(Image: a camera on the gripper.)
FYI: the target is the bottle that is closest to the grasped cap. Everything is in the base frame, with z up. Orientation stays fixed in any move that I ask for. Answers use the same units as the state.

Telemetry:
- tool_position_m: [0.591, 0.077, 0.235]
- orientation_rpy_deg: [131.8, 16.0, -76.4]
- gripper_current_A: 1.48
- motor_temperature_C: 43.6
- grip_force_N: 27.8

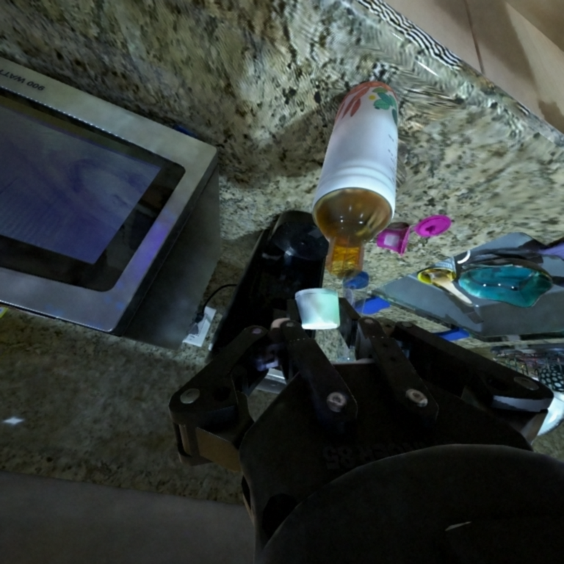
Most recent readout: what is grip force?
27.8 N
